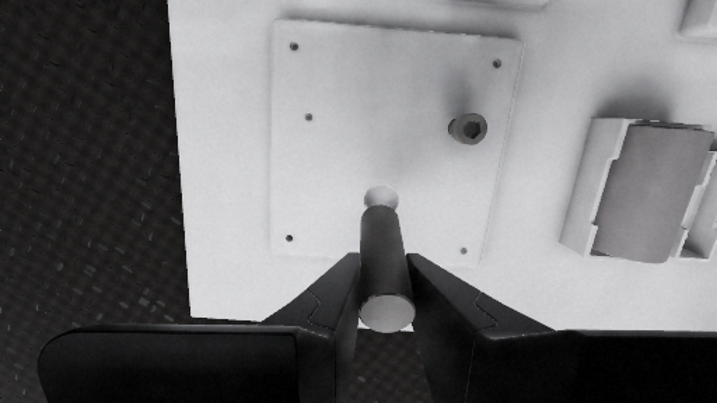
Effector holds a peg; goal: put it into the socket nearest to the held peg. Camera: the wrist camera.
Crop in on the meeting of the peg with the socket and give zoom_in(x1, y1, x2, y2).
zoom_in(300, 140, 480, 320)
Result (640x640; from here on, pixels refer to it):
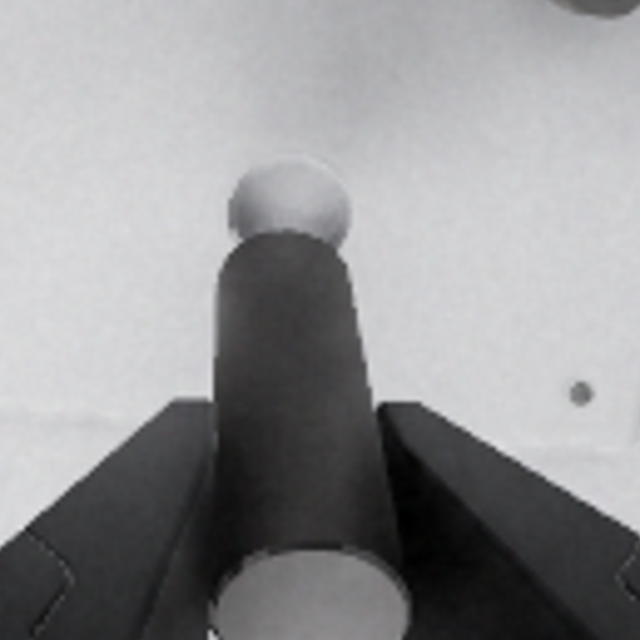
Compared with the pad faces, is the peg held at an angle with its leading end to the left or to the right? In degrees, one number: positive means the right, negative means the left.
+1
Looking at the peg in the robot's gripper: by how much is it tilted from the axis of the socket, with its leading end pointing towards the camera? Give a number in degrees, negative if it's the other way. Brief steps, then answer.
If it were straight, the peg would be seen about 19° from end-on
It's seen about 32° from end-on
Its rear end leans 32 - 19 = 13° further from the camera, so its leading end points nearer to the camera
So: +13
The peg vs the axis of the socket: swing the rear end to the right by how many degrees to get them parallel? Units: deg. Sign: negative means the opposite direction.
+4
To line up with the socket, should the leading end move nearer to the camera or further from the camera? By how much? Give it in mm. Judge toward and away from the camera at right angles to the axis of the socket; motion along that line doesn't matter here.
1.5 mm nearer
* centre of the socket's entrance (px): (289, 215)
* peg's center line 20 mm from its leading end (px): (291, 390)
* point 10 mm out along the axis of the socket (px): (295, 235)
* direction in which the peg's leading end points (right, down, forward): [0.02, -0.48, 0.88]
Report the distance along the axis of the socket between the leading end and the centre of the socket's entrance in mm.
Hard to tell at this size: probably 14 to 31 mm. A closer look would settle it.
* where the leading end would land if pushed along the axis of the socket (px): (270, 230)
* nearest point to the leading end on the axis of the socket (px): (305, 268)
